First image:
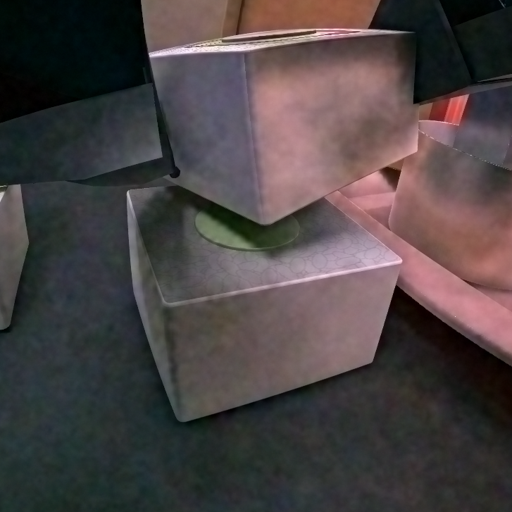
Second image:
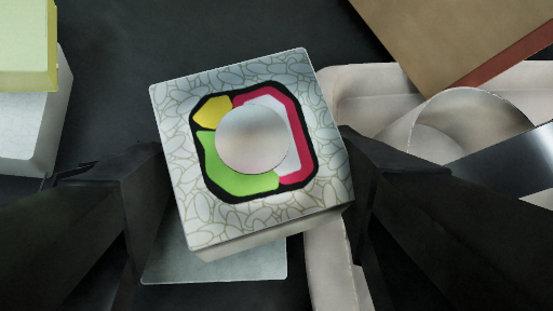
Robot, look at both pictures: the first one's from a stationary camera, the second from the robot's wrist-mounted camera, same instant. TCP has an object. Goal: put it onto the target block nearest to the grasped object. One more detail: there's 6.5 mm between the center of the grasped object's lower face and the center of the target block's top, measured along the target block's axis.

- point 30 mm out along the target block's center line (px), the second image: (239, 186)
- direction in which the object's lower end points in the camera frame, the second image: [-0.04, 0.34, 0.94]
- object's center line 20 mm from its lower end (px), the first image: (270, 54)
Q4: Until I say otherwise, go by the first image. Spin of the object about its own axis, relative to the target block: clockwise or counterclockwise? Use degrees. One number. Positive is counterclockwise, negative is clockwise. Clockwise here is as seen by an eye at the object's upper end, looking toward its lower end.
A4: 15
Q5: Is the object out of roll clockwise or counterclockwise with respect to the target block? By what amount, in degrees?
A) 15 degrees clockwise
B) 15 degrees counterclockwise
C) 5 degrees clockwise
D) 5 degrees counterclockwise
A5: B
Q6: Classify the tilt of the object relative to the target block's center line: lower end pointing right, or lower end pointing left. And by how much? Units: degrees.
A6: right, 13 degrees
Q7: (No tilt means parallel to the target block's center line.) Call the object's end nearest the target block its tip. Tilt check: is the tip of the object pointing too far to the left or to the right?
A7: right
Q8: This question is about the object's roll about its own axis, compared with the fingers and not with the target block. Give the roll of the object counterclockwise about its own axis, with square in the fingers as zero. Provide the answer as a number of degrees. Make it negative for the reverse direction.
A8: 16
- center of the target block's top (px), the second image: (218, 210)
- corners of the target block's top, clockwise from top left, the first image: (125, 186), (300, 174), (408, 257), (162, 303)
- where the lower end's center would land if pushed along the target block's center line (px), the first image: (274, 193)
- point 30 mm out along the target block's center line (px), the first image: (278, 32)
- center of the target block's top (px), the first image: (251, 217)
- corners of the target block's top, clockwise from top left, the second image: (147, 141), (283, 148), (289, 279), (139, 285)
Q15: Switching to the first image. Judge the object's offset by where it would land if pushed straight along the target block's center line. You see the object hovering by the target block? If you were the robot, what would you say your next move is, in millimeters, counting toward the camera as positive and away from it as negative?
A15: +12 mm
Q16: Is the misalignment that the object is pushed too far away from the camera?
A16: Yes
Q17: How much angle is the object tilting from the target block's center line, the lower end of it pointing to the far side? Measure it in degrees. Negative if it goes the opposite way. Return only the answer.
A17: 3
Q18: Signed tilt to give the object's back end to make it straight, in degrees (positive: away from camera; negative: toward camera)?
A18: +3°
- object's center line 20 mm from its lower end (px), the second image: (252, 144)
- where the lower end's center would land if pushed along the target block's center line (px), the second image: (248, 177)
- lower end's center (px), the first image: (278, 161)
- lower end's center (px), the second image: (253, 172)
